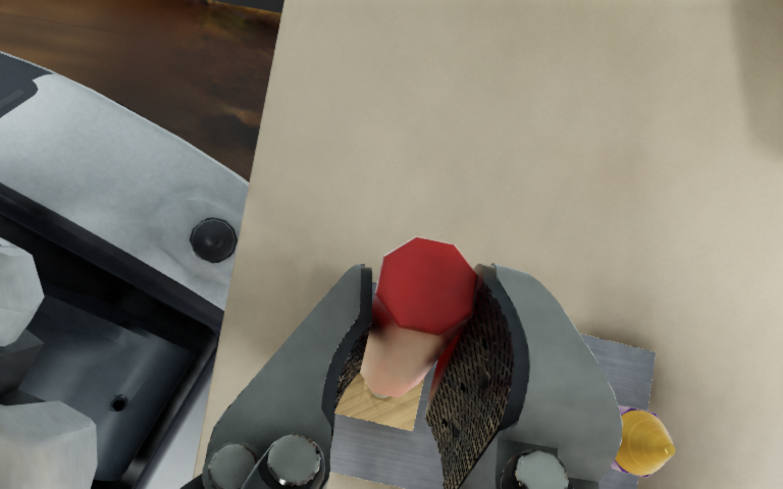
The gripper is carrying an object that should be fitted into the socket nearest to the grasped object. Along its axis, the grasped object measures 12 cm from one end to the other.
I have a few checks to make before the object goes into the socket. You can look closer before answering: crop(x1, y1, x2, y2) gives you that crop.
crop(310, 340, 420, 450)
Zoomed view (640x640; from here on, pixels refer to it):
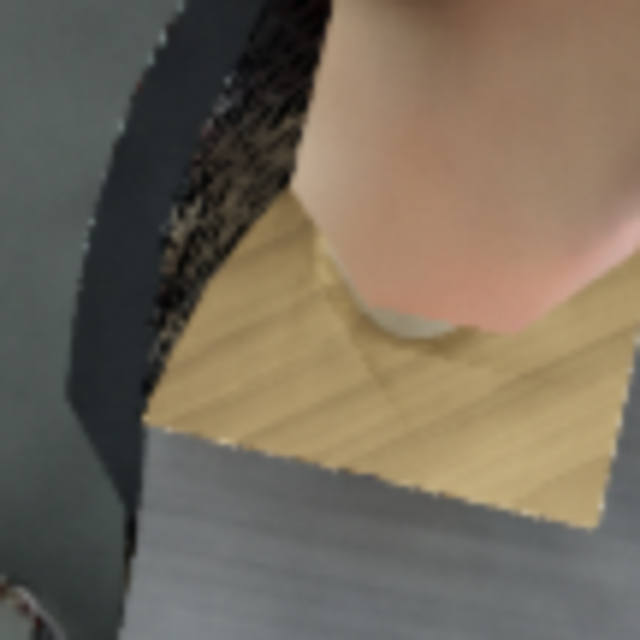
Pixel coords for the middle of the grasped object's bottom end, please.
(418, 269)
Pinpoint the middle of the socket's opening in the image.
(420, 236)
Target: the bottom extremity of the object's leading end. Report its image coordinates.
(419, 339)
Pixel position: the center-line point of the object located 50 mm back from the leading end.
(489, 110)
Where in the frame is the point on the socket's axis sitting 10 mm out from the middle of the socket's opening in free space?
(436, 240)
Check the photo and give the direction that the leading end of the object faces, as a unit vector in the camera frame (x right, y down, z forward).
[-0.08, 0.37, 0.93]
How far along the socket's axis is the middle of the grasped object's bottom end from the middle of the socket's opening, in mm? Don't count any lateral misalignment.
Can't tell exactly from nearly end-on: probably 0 to 19 mm. A look from the side would settle it.
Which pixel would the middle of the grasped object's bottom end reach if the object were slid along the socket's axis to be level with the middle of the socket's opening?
(411, 266)
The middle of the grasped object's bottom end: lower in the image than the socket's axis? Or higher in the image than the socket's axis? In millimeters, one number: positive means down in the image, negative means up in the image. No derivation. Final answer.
1.9
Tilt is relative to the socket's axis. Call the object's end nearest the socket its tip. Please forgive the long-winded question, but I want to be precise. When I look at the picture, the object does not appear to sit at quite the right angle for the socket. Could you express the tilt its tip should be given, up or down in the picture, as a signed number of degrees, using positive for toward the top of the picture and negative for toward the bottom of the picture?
+10.5°
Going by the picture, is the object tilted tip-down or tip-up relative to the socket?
tip-down
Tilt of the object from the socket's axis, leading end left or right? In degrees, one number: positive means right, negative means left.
1.4
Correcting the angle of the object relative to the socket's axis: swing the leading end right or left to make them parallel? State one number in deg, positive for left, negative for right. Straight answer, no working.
1.4
